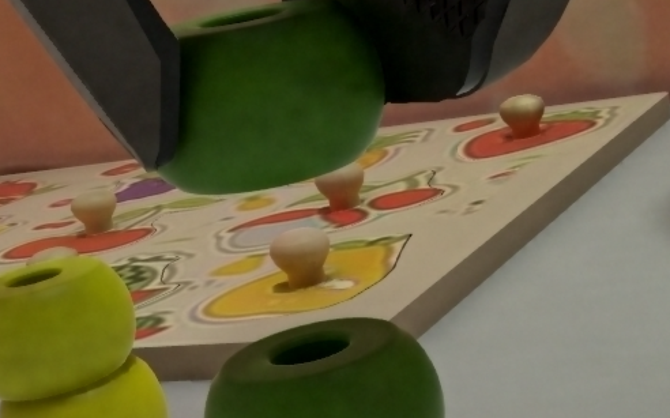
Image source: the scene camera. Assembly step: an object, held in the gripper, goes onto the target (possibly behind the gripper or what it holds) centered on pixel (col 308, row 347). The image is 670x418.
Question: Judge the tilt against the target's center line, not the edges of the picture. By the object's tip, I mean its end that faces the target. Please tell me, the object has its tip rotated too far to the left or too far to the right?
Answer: Too far to the left.
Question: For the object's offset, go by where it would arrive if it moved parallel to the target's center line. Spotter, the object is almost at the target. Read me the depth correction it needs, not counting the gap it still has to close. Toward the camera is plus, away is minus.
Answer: -2.0 mm
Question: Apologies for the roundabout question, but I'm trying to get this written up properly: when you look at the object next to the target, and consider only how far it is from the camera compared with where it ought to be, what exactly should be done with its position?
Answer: Move it farther from the camera
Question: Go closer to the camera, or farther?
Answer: Farther.
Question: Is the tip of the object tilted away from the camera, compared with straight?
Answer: Yes
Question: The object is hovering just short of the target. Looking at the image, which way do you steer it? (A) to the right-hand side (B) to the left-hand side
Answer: B
